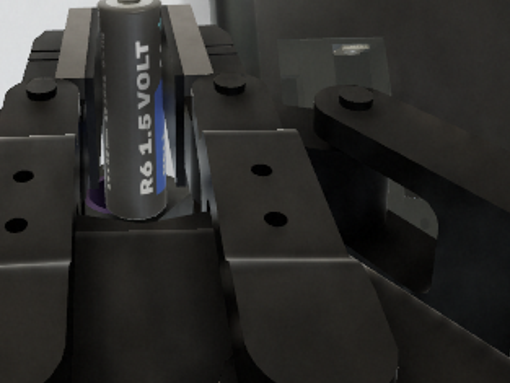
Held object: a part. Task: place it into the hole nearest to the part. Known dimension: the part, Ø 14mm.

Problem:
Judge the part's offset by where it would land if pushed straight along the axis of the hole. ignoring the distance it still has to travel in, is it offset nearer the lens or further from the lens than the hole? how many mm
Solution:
nearer the lens, 6.8 mm
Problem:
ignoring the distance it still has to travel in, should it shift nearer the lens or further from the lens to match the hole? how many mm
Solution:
further from the lens, 6.8 mm
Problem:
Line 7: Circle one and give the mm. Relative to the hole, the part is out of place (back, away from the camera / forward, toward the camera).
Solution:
Forward, toward the camera, 6.8 mm
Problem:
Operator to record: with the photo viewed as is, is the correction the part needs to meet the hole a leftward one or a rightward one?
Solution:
Leftward
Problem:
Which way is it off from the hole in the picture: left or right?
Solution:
Right
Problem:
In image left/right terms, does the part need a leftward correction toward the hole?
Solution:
Yes
